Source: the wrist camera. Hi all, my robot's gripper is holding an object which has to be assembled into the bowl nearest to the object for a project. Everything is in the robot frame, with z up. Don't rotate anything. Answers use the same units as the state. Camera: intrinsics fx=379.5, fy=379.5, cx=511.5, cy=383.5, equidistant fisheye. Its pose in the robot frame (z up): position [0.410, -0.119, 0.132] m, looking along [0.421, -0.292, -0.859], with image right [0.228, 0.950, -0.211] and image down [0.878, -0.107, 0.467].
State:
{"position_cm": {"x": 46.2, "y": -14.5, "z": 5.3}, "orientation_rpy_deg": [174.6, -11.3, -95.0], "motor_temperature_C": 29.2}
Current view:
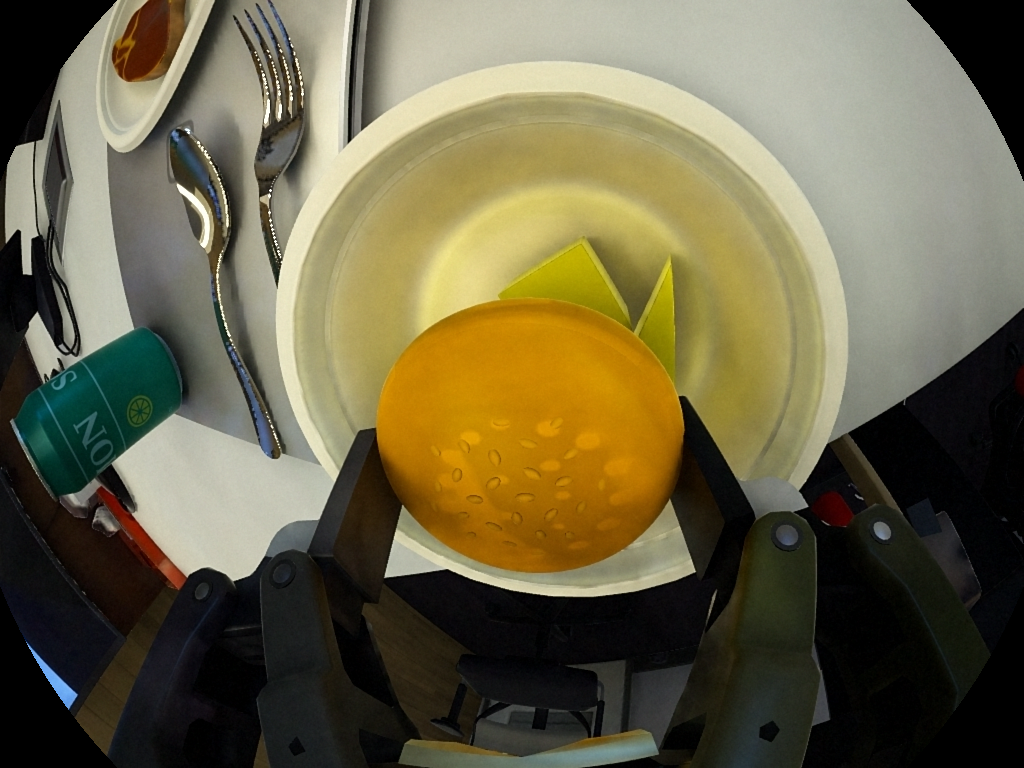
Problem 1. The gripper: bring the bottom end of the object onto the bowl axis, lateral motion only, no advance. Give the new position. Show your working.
Now at {"x": 46.2, "y": -14.5, "z": 5.3}
Move by {"x": -0.3, "y": 0.2, "z": 0.0}
x: 46.2 - 0.3 = 45.9
y: -14.5 + 0.2 = -14.3
z: 5.3 + 0.0 = 5.3
Final answer: {"x": 45.9, "y": -14.3, "z": 5.3}
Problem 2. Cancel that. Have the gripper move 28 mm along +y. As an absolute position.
{"x": 46.2, "y": -11.7, "z": 5.3}
